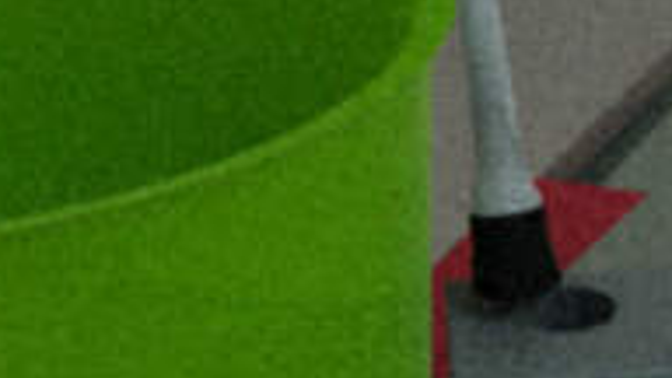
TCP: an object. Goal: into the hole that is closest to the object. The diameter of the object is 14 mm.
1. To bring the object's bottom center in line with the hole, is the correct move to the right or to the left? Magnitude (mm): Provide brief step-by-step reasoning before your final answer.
Bottom at (517, 289), hole at (566, 308)
Gap along the axis ≈ 3.0 mm
Pushed straight in, it lands at (518, 306)
Its miss has a component of 47.3 px to the left
Scale that way ≈ 6.49 px/mm
Offset = 47.3 / 6.49 = 7.3 mm
So: 7.3 mm right
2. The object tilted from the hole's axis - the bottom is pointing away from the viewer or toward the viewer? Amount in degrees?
13° toward
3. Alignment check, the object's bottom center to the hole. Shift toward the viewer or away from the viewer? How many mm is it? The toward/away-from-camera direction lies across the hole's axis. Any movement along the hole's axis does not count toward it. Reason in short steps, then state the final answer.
Bottom at (517, 289), hole at (566, 308)
Gap along the axis ≈ 3.0 mm
Pushed straight in, it lands at (518, 306)
Its miss has a component of 4.3 px away from the viewer
Scale that way ≈ 2.94 px/mm
Offset = 4.3 / 2.94 = 1.5 mm
So: 1.5 mm toward
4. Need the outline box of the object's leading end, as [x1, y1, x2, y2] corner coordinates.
[472, 277, 563, 301]
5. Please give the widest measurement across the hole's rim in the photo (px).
100
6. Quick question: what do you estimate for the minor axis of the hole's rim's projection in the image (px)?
46
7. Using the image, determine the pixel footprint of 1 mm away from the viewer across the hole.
3.0
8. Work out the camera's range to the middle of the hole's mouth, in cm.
31.0 cm
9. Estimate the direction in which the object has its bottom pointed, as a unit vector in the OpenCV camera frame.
[0.10, 0.95, 0.29]
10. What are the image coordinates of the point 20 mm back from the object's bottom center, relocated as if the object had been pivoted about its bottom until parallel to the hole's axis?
(511, 169)
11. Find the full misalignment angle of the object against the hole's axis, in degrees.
14
